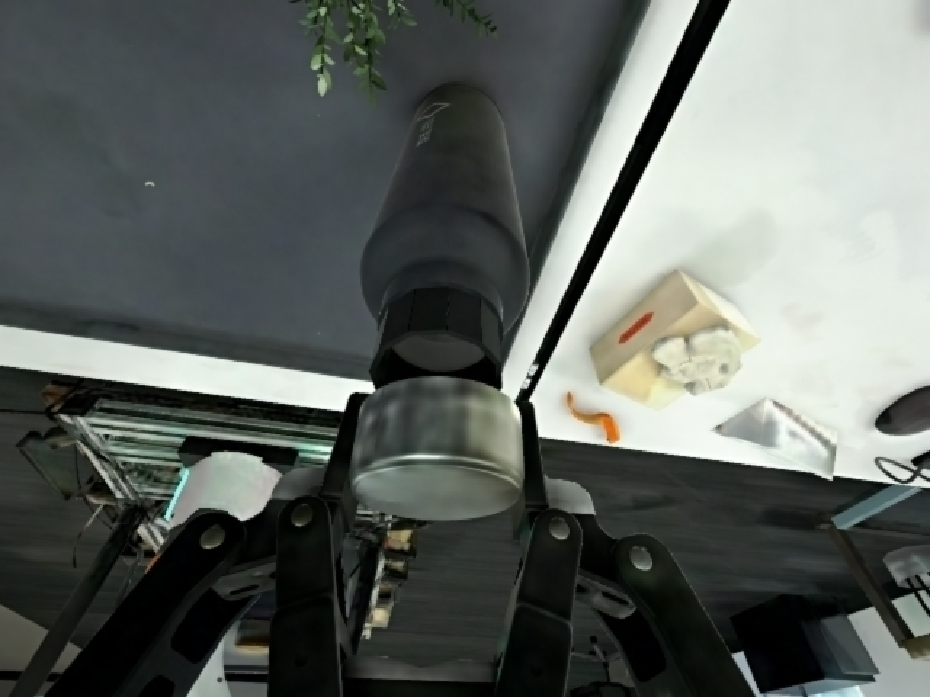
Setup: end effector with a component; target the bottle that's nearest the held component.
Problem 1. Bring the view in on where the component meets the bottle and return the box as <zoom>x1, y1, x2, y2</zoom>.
<zoom>320, 280, 590, 550</zoom>
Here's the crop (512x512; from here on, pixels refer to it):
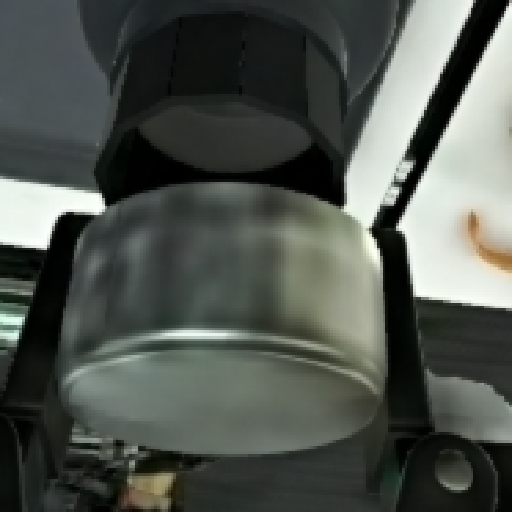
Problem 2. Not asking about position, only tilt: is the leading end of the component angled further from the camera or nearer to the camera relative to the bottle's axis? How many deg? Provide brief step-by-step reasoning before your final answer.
If it were straight, the component would be seen about 53° from end-on
It's seen about 62° from end-on
Its back end leans 62 - 53 = 9° further from the camera, so its leading end points nearer to the camera
So: nearer, 9°
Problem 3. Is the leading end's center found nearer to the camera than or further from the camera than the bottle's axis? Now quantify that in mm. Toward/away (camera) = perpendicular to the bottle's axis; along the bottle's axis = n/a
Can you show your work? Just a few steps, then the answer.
Leading end at [229, 265], bottle at [221, 188]
Gap along the axis ≈ 12.3 mm
Pushed straight on, it lands at [232, 209]
Its miss has a component of 19.8 px further from the camera
Scale that way ≈ 3.8 px/mm
Offset = 19.8 / 3.8 = 5.2 mm
So: further, 5.2 mm
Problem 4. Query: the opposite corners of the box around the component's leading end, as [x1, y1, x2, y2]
[76, 180, 379, 328]
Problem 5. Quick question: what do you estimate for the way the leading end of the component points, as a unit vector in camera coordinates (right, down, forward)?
[0.00, -0.79, 0.62]
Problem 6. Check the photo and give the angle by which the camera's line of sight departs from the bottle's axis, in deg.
48°
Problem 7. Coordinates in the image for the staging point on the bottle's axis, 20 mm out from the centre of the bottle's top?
[213, 284]
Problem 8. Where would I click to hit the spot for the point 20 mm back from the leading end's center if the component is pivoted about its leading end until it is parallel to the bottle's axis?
[222, 374]
